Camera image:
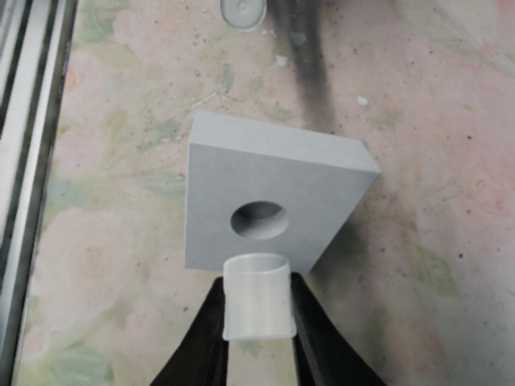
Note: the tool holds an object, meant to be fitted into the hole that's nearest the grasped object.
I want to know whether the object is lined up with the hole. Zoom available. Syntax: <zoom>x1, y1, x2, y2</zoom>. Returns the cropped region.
<zoom>140, 156, 370, 386</zoom>
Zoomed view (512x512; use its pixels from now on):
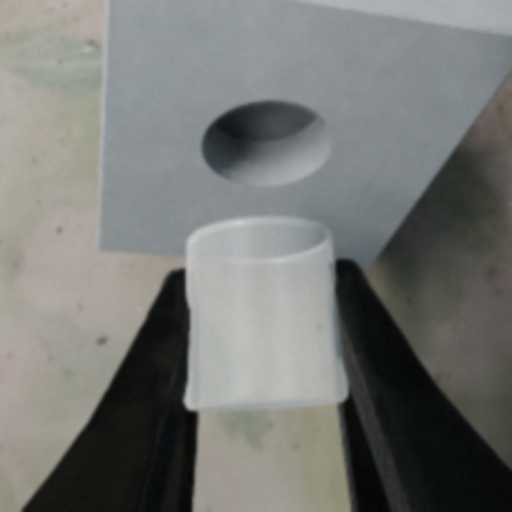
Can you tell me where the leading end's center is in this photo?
[259, 240]
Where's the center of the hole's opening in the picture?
[267, 147]
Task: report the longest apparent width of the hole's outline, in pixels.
131 px
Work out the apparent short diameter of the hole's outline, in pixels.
85 px
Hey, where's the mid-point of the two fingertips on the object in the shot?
[261, 287]
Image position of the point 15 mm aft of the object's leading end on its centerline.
[263, 331]
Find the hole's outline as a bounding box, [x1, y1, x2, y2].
[201, 101, 333, 186]
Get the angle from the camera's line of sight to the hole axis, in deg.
50°
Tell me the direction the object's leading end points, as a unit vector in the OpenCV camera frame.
[-0.05, -0.84, 0.55]
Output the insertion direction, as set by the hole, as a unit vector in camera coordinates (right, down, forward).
[-0.05, -0.68, 0.73]
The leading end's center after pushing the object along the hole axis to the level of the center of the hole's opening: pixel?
[253, 136]
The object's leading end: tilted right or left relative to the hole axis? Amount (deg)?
right, 1°
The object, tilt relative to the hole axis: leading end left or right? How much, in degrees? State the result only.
right, 1°
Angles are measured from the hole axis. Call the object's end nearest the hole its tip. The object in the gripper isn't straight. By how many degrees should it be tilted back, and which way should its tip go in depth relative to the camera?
14°, tip away from the camera
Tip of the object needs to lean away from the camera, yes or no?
Yes
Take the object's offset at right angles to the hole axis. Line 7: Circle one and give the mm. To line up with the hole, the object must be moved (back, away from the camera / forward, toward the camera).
Back, away from the camera, 4 mm
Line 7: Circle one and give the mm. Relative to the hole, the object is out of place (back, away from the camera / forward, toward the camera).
Forward, toward the camera, 4 mm
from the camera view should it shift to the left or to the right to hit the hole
to the right
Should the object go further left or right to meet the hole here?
right
